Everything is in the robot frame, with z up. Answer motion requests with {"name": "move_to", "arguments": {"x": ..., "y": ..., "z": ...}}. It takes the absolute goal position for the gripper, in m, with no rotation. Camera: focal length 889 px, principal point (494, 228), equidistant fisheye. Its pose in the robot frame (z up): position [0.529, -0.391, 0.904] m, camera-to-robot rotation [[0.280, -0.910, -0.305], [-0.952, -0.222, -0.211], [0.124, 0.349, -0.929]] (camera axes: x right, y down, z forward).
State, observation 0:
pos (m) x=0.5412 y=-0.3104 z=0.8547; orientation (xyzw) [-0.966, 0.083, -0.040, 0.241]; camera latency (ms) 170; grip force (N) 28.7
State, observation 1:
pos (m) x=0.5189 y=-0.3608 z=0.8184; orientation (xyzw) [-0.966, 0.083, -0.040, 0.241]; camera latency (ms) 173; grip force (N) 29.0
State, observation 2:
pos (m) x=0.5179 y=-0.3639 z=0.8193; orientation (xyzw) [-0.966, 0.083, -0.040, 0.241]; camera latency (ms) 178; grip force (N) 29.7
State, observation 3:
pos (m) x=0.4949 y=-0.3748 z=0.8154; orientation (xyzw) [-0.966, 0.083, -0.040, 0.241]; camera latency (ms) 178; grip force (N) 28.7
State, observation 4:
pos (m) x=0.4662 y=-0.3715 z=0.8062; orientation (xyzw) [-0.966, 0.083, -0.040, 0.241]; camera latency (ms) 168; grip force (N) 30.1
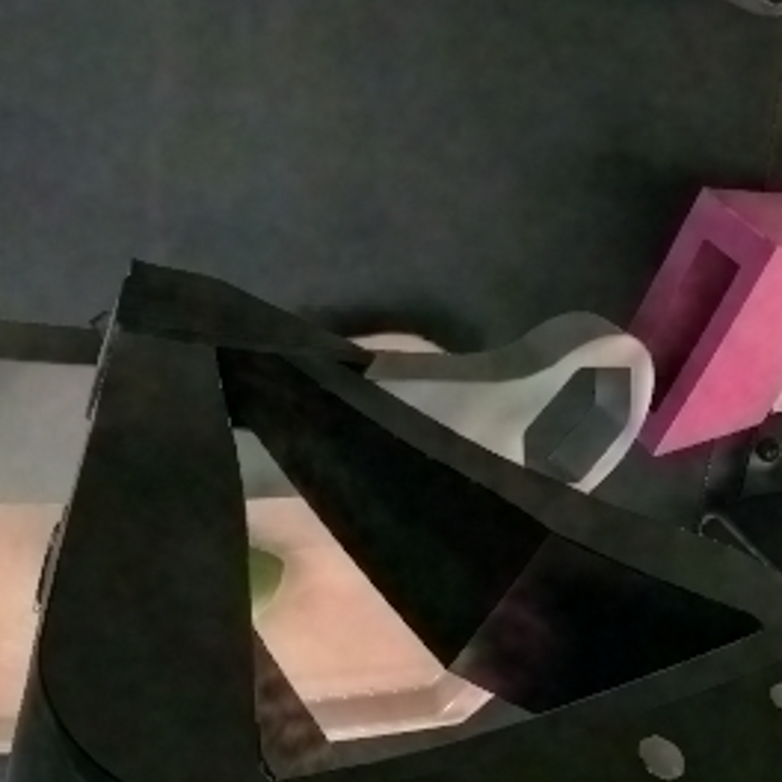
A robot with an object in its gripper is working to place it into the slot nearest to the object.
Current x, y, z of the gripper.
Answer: x=0.4662 y=-0.3715 z=0.8062
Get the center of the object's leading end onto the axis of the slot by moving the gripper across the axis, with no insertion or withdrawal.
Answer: {"name": "move_to", "arguments": {"x": 0.4806, "y": -0.3689, "z": 0.8020}}
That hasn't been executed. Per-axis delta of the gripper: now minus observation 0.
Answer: x=-0.0750 y=-0.0611 z=-0.0485
